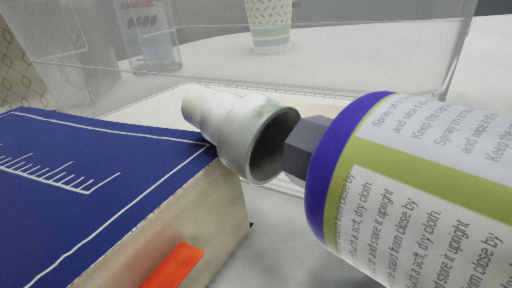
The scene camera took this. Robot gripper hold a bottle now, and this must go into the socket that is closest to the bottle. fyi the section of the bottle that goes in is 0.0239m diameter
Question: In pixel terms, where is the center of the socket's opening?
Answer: (275, 147)

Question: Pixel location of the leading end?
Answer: (305, 149)

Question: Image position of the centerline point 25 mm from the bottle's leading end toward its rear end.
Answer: (370, 175)

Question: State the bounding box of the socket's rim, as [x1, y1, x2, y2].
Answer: [249, 111, 299, 180]

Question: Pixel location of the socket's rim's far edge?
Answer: (291, 155)

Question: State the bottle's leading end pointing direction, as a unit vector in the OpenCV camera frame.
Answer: [-0.68, -0.31, 0.67]

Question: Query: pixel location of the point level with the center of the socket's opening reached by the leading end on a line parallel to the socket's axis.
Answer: (287, 139)

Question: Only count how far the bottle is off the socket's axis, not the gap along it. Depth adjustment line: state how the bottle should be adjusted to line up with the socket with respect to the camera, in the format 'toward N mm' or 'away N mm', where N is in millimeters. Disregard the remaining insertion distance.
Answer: toward 4.7 mm

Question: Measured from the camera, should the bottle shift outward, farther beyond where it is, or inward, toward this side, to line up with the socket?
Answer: Inward

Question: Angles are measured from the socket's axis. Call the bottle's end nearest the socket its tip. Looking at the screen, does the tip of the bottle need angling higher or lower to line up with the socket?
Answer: Higher

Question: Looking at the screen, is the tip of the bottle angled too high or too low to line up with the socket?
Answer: Too low

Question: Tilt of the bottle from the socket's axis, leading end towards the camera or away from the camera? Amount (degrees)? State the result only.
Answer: 9° away

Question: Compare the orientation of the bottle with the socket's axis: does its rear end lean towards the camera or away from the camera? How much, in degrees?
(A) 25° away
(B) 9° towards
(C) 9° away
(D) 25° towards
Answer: B
